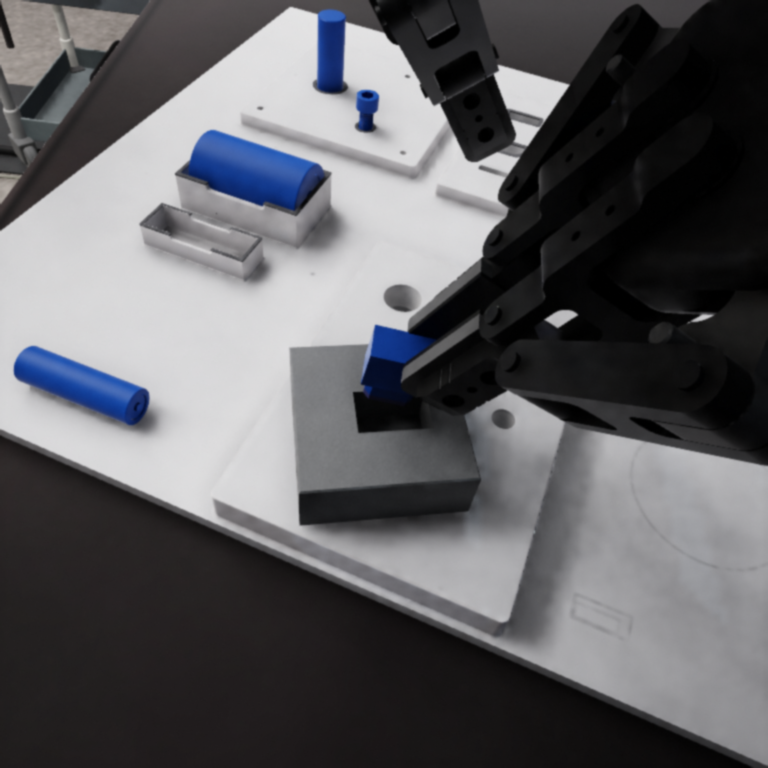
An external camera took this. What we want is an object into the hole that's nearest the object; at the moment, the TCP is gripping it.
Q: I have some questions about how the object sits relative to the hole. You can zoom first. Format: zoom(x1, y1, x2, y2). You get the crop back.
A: zoom(300, 310, 450, 460)
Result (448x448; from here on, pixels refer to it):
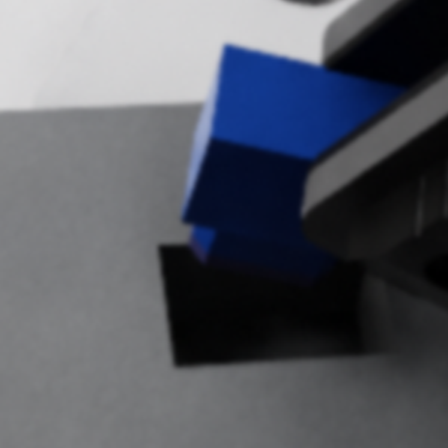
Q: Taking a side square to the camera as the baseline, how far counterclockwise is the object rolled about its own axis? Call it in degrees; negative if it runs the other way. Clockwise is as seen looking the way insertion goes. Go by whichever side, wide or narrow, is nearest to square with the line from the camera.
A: 12
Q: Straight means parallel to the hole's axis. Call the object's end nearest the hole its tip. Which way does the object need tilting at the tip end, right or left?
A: Right
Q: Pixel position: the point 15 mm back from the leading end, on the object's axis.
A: (291, 171)
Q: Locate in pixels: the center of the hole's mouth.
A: (277, 298)
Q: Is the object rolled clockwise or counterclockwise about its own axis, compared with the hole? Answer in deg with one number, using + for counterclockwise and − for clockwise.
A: -14
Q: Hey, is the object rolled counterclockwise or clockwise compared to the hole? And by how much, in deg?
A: 14 deg clockwise
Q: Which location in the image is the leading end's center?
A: (261, 246)
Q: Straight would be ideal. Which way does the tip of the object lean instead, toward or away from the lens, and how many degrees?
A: Away from the lens, 3°
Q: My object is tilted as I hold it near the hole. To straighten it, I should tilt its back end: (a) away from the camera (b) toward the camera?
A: a
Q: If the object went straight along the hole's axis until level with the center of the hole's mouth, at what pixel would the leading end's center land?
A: (258, 262)
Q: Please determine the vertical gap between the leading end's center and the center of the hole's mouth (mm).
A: 3.0
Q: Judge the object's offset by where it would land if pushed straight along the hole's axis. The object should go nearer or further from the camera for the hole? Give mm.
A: Nearer, 4.6 mm.
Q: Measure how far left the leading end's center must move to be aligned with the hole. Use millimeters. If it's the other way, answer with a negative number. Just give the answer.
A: -2.7
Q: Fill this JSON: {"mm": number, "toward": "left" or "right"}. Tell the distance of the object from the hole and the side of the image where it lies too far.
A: {"mm": 2.7, "toward": "left"}
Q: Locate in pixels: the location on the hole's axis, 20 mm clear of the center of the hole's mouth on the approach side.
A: (296, 186)
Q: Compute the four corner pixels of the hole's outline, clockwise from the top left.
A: (157, 245), (373, 233), (400, 353), (174, 367)
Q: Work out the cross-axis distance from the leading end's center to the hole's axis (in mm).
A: 5.4
